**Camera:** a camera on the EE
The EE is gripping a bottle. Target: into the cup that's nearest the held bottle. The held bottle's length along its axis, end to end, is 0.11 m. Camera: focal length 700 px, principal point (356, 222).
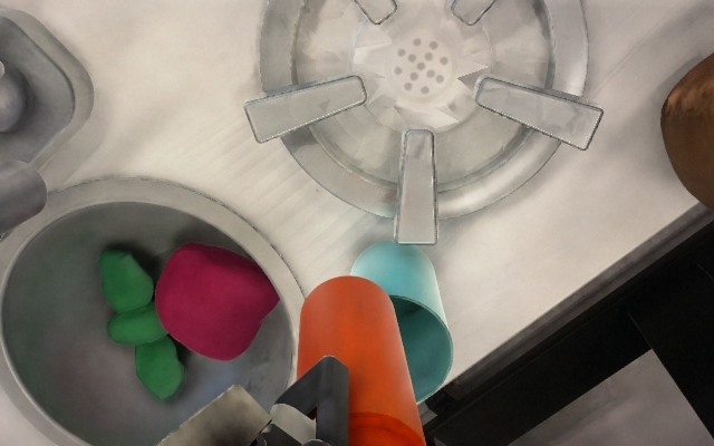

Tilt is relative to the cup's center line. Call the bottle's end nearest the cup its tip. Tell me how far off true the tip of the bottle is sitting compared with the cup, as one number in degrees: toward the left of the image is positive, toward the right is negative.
7°
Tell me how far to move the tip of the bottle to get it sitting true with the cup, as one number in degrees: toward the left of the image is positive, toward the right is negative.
-7°
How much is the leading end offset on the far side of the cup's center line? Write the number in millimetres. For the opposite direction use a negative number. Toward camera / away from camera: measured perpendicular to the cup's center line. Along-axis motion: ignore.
-16
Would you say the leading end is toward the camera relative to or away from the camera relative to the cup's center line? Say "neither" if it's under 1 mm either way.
toward
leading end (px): (347, 317)
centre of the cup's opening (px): (389, 353)
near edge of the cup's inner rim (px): (395, 298)
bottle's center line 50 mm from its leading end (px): (354, 397)
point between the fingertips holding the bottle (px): (361, 422)
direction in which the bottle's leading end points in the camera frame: [-0.05, -0.33, 0.94]
